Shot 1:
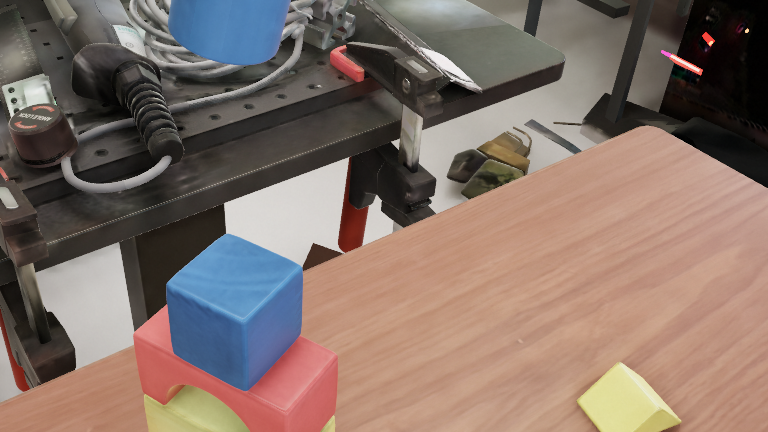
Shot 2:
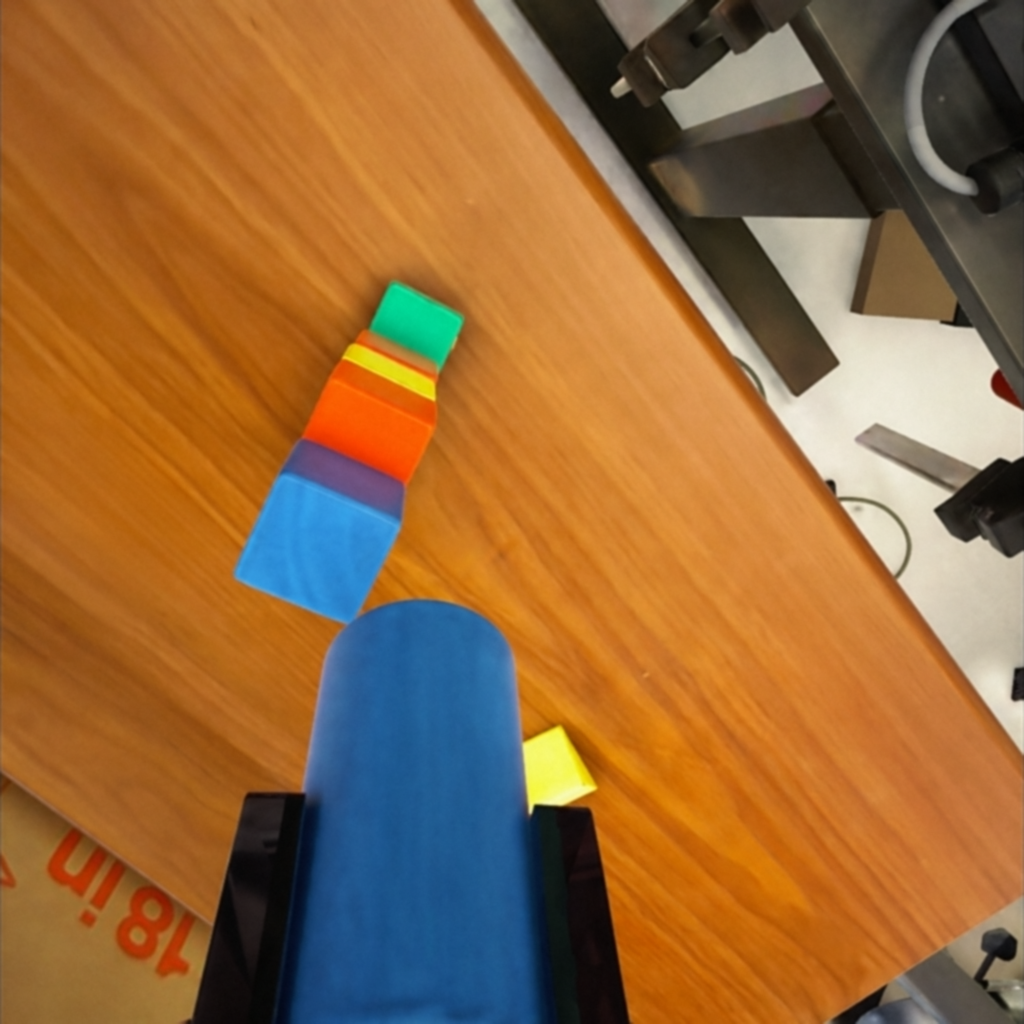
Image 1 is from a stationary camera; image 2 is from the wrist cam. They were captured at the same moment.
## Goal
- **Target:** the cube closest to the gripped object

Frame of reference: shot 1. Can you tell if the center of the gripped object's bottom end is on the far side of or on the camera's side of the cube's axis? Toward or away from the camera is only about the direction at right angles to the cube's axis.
far side
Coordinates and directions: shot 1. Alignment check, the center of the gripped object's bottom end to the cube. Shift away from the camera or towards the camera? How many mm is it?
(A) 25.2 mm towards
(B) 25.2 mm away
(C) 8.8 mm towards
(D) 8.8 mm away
A
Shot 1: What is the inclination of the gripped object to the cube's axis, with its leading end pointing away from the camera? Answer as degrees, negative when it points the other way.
3
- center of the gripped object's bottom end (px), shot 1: (223, 36)
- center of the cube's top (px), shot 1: (235, 273)
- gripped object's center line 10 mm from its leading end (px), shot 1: (230, 3)
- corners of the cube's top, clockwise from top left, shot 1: (161, 282), (226, 229), (305, 263), (244, 323)
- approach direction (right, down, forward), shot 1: [-0.07, 0.79, 0.61]
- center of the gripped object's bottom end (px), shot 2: (420, 671)
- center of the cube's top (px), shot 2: (316, 552)
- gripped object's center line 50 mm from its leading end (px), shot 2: (409, 997)
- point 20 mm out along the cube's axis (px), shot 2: (303, 589)
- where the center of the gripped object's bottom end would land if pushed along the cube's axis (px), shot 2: (424, 527)
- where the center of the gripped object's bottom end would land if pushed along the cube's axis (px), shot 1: (232, 220)
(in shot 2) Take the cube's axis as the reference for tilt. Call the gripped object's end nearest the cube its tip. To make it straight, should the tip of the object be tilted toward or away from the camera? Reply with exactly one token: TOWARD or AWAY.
AWAY
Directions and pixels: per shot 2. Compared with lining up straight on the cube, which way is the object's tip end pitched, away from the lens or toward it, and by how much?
Toward the lens, 13°
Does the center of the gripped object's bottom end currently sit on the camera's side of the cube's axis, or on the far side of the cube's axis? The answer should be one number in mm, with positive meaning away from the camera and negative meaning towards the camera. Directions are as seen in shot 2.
-10.8
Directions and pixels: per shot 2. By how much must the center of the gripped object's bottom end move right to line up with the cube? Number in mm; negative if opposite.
-22.8
